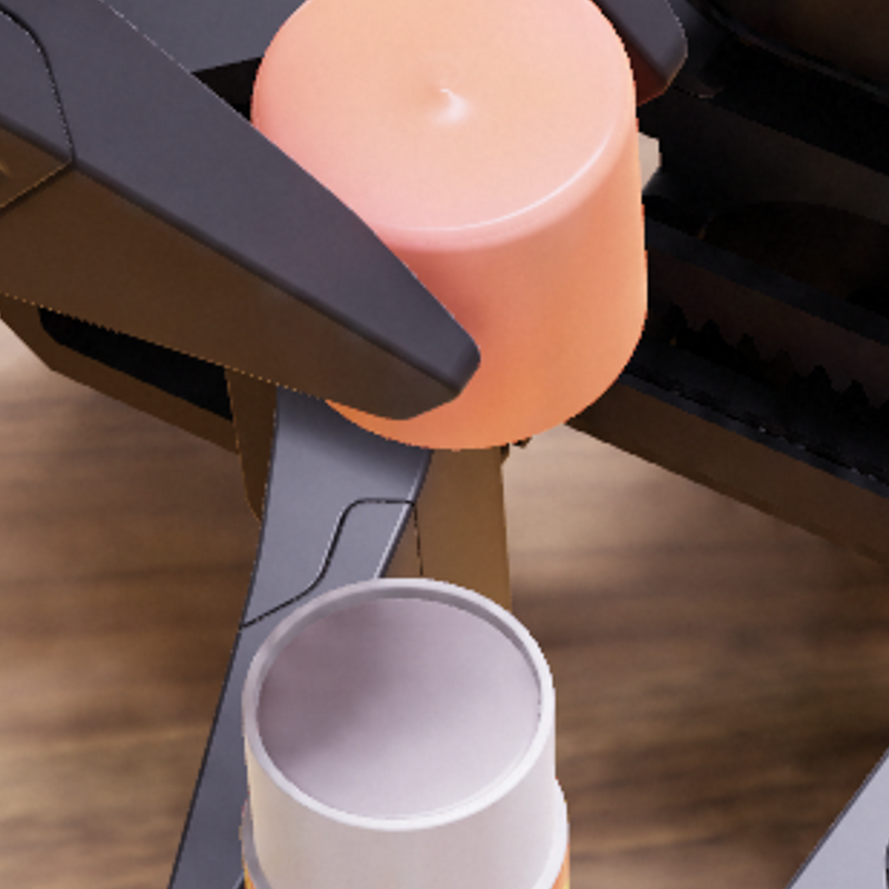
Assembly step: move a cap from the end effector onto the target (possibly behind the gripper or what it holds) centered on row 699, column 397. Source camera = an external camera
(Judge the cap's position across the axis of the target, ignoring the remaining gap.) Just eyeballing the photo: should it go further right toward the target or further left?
It should go further left.

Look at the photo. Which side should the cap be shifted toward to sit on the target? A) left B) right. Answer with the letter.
A

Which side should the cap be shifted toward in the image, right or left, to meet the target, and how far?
Left, 6 mm

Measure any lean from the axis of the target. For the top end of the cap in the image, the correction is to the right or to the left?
right

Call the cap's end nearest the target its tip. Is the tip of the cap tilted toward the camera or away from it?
away

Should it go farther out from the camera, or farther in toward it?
Farther in toward the camera, 15 mm.

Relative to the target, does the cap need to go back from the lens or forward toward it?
Forward toward the lens, 15 mm.

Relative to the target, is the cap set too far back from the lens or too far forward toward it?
Too far back from the lens, 15 mm.
